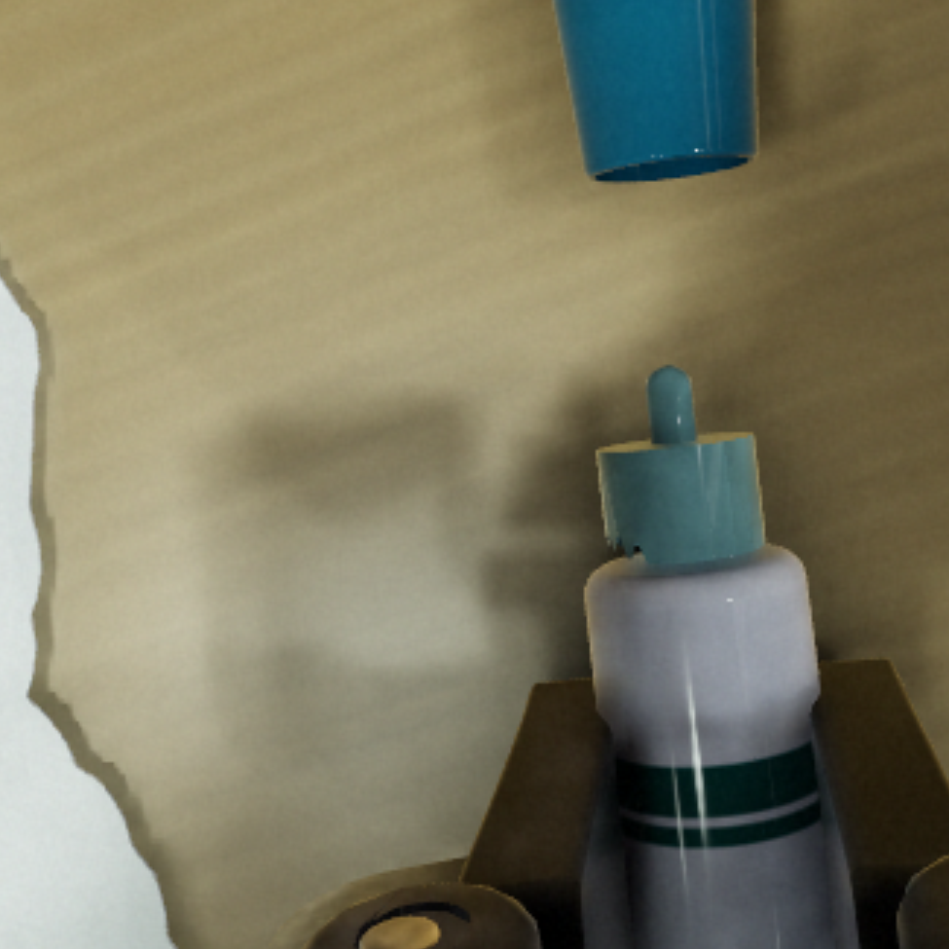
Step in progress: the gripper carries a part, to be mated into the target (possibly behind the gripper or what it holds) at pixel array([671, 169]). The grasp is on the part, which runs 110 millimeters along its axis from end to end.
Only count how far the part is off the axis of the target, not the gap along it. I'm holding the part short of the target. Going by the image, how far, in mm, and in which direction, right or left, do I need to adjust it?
2.0 mm, right
